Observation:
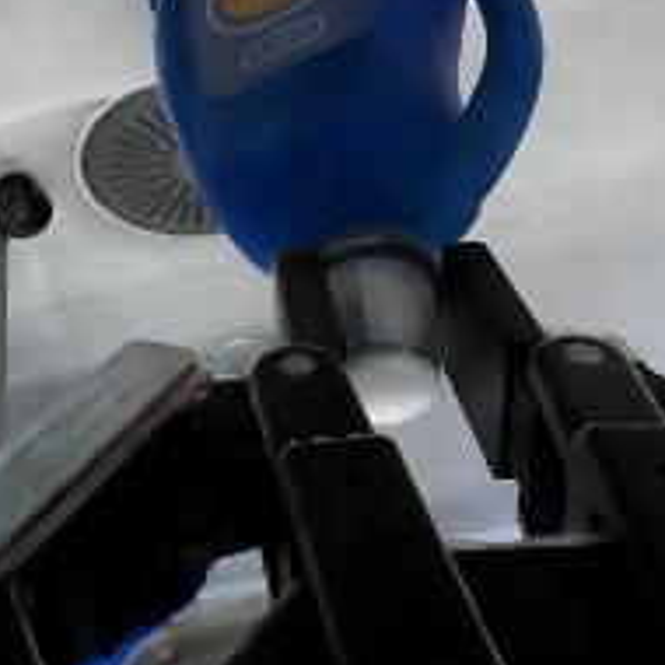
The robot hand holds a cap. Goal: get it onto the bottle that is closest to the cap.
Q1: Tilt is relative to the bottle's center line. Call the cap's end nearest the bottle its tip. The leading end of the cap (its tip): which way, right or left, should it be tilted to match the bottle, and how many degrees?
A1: Left, 4°
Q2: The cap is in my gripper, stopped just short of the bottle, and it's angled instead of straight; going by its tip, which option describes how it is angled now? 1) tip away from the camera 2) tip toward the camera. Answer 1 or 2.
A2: 1
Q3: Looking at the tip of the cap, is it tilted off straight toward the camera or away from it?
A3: Away
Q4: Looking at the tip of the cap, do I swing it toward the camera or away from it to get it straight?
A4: Toward
